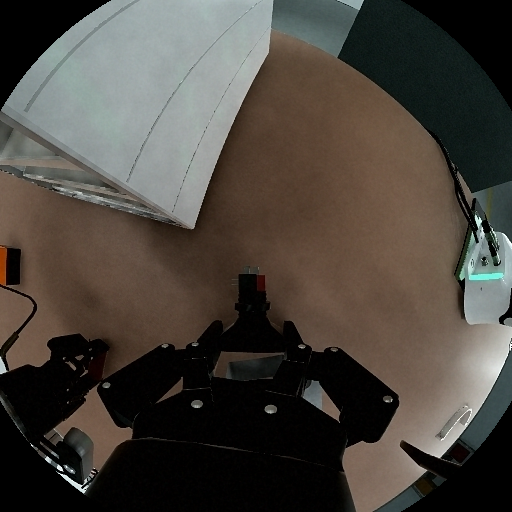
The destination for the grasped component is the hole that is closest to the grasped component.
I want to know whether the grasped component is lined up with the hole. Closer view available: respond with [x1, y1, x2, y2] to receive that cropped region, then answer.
[170, 230, 340, 400]
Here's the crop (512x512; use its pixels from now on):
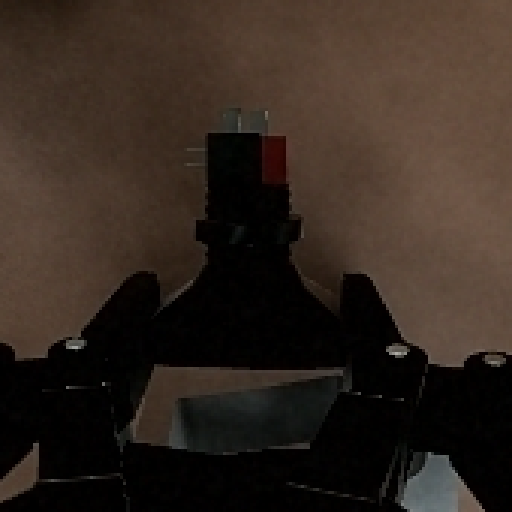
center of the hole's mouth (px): (261, 415)
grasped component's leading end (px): (249, 347)
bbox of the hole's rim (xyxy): [165, 374, 364, 459]
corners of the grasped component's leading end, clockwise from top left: (170, 326), (339, 328), (348, 369), (142, 365)
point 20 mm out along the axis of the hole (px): (250, 354)
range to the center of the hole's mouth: 17.9 cm
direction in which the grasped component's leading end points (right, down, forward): [0.01, 0.99, -0.11]
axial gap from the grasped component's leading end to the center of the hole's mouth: 21.9 mm
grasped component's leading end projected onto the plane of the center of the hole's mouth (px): (261, 415)
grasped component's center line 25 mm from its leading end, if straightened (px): (235, 261)
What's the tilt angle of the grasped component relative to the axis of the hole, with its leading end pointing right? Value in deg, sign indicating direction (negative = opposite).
-8
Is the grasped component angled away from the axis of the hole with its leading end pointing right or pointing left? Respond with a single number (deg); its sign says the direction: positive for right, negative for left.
-8
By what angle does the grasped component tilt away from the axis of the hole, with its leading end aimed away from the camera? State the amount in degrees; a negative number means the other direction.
-4
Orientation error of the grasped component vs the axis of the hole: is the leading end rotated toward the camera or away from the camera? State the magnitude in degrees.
4 deg toward
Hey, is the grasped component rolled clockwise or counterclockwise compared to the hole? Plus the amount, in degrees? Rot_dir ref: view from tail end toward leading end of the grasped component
5 deg clockwise
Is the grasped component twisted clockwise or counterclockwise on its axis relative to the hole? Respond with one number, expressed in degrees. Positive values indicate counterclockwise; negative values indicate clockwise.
-5
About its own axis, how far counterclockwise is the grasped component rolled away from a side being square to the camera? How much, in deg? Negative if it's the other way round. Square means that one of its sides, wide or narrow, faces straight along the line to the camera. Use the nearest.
-4
